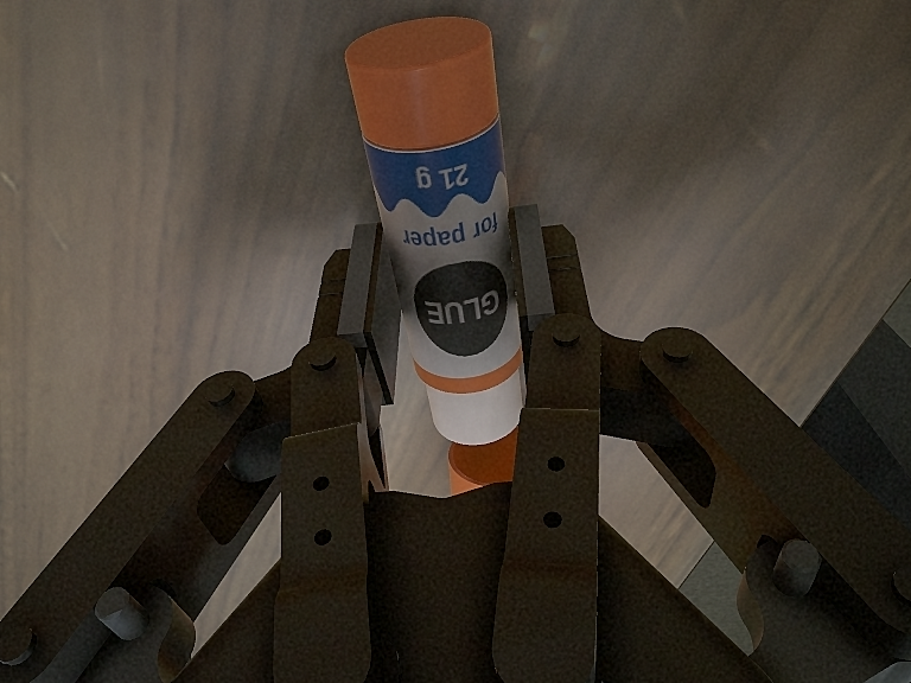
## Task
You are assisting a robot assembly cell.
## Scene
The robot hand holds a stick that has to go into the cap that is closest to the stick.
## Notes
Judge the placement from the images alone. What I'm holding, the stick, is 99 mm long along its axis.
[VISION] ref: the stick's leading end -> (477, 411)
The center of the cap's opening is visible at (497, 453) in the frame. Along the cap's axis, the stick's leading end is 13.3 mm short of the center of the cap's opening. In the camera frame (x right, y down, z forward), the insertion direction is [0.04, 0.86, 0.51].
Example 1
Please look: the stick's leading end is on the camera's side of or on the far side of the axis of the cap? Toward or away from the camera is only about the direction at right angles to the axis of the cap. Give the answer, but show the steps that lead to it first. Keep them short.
Leading end at (477, 411), cap at (497, 453)
Gap along the axis ≈ 13.3 mm
Pushed straight in, it lands at (478, 449)
Its miss has a component of 4.1 px away from the camera
Scale that way ≈ 2.29 px/mm
Offset = 4.1 / 2.29 = 1.8 mm
=> Far side

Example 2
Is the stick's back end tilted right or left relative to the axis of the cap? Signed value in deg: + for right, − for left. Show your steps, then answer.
Leading end at (477, 411)
50 mm back along its center line: (452, 258)
If it were straight, that would be at (471, 241)
The difference has a component of 18.6 px left
At about 4.27 px/mm, that's 18.6 / 4.27 = 4.4 mm
Its back end leans asin(4.4 / 50) = 5° that way, so its leading end points right
=> -5

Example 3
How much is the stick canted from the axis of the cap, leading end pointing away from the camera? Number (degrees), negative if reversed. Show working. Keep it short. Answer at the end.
Leading end at (477, 411)
50 mm back along its center line: (452, 258)
If it were straight, that would be at (471, 241)
The difference has a component of 13.3 px towards the camera
At about 1.74 px/mm, that's 13.3 / 1.74 = 7.6 mm
Its back end leans asin(7.6 / 50) = 9° that way, so its leading end points away from the camera
=> 9

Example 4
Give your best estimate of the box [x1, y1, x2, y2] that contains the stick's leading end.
[433, 380, 522, 445]

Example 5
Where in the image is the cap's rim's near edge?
(499, 484)

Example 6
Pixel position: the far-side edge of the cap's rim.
(496, 425)

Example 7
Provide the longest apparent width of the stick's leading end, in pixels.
90 px

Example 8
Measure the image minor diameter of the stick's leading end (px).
64 px

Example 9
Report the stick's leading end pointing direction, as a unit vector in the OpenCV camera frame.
[0.13, 0.76, 0.63]

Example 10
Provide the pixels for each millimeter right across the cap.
3.6
